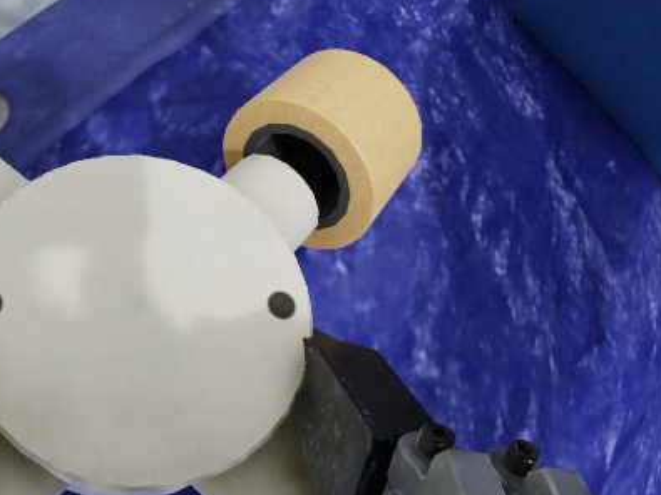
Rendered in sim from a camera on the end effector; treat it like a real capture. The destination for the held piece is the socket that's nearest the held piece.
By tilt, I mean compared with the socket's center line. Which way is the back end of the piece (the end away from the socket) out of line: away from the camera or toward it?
Away from the camera

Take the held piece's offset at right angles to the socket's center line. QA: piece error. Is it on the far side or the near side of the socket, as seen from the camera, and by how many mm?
Far side, 1.6 mm

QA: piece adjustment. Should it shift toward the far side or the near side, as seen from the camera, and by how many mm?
Near side, 1.6 mm

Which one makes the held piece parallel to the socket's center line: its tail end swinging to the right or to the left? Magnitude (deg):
right, 1°

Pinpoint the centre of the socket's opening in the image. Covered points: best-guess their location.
x=294, y=178

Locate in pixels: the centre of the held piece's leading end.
x=277, y=195

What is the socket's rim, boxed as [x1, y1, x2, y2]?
[251, 133, 339, 221]

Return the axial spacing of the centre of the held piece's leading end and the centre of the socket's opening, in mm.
7.0 mm

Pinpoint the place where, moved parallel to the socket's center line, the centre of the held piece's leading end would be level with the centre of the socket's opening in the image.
x=291, y=181

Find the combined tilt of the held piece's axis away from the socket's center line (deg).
7°
